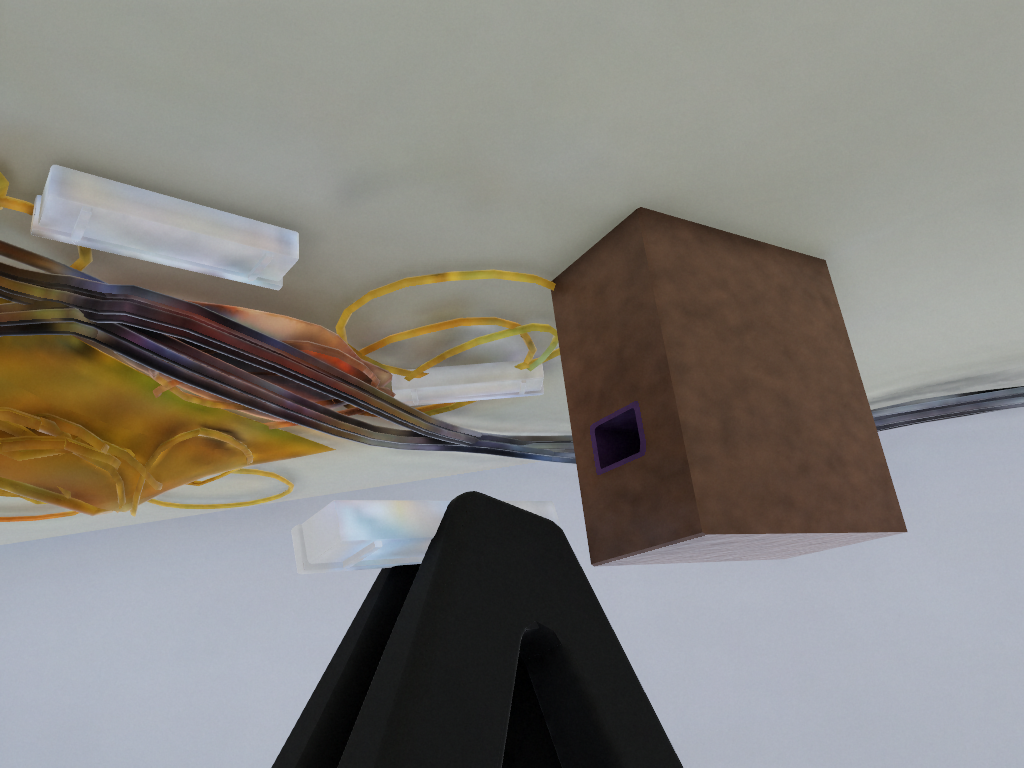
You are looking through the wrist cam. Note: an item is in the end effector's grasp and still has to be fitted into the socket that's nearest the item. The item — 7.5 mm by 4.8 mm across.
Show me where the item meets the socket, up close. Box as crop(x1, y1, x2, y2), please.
crop(280, 330, 690, 740)
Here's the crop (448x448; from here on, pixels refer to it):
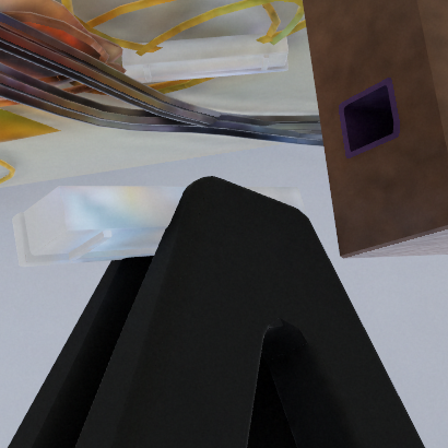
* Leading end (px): (285, 217)
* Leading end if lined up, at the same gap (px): (296, 113)
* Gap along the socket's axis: 10 mm
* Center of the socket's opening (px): (368, 119)
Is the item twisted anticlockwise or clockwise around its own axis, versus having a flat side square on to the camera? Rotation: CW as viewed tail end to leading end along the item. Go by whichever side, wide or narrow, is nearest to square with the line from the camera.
Anticlockwise
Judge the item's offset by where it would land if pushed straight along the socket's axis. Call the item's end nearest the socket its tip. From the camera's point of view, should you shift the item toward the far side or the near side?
The near side
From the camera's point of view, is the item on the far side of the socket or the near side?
The far side
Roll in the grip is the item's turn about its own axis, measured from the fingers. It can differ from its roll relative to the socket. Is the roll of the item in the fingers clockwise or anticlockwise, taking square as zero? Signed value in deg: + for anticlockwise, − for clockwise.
-1
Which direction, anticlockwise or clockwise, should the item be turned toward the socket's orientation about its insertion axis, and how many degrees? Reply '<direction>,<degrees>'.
clockwise,9
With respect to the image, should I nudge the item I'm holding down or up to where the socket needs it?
up
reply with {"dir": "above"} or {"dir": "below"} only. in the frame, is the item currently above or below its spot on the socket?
{"dir": "below"}
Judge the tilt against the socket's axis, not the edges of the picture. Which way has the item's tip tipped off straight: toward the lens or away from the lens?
Away from the lens, by 14°.
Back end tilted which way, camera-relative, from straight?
Toward the camera.
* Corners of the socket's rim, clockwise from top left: (343, 107), (386, 84), (395, 132), (350, 152)
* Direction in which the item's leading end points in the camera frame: [0.71, 0.11, 0.70]
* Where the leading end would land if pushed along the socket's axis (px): (357, 217)
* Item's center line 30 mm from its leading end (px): (54, 226)
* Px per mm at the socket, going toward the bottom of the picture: 8.3
